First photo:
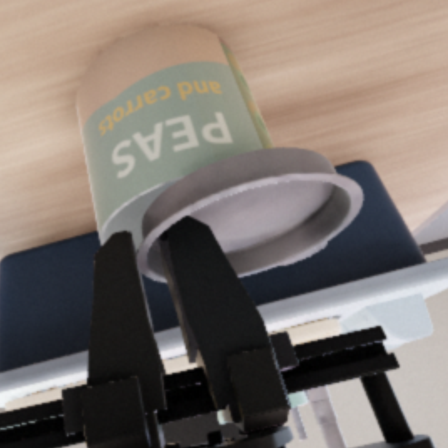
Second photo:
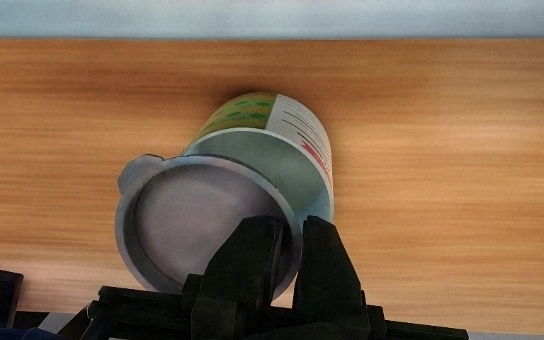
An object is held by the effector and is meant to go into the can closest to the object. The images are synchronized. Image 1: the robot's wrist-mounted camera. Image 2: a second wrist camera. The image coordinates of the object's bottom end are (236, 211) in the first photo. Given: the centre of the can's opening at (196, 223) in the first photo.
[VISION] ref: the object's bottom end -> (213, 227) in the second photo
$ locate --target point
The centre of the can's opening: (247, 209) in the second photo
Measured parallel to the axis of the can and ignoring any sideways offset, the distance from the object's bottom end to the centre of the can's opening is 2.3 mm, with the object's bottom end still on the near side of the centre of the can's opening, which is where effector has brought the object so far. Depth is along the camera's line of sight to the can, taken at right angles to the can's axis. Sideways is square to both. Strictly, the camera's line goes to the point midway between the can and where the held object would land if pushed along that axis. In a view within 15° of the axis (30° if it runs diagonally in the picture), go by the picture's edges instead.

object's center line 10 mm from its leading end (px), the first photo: (246, 239)
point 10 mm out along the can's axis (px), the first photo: (204, 251)
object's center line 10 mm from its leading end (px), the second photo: (207, 242)
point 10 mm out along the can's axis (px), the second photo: (242, 223)
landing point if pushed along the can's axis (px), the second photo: (215, 224)
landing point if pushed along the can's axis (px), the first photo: (234, 204)

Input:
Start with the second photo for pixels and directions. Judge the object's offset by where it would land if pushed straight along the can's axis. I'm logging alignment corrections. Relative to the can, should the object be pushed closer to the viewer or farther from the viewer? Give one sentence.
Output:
It should be pushed closer to the viewer.

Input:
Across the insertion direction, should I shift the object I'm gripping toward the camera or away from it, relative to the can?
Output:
I should shift it toward the camera.

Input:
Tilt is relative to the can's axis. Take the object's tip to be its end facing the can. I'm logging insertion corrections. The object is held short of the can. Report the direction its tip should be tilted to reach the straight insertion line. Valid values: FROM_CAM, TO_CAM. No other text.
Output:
FROM_CAM

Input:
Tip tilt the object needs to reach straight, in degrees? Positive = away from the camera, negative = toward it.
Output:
+2°
